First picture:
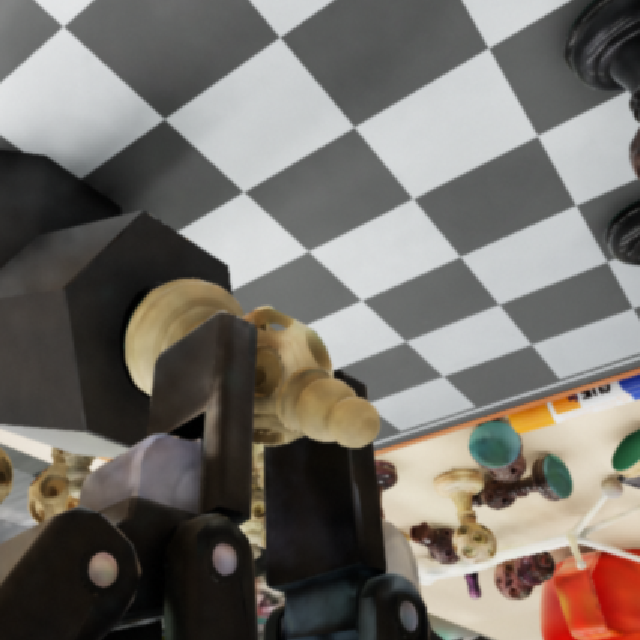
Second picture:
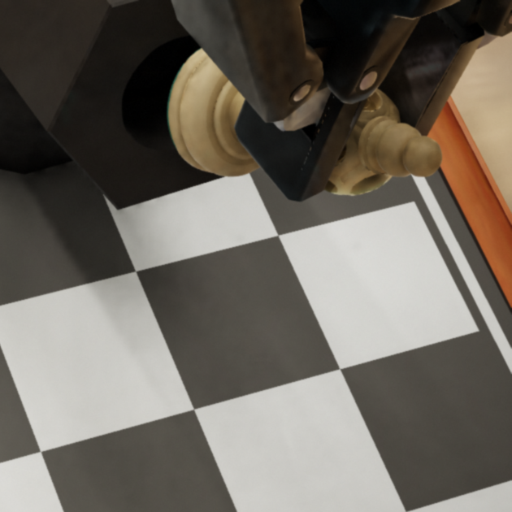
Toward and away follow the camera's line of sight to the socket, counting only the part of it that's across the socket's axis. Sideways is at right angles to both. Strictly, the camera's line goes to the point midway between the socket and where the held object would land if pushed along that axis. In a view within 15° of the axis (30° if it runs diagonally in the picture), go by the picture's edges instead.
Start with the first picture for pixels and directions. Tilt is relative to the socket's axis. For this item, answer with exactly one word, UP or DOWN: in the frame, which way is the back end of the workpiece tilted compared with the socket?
DOWN
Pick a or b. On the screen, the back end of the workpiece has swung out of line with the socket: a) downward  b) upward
a
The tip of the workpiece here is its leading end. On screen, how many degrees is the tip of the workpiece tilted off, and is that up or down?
11.8°, up
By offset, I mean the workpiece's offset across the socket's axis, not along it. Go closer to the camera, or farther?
Farther.
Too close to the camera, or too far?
Too close.
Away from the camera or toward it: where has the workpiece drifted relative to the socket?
Toward it
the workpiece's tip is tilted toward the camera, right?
no
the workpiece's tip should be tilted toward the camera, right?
yes
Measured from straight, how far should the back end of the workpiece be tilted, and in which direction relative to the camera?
20.5°, away from the camera
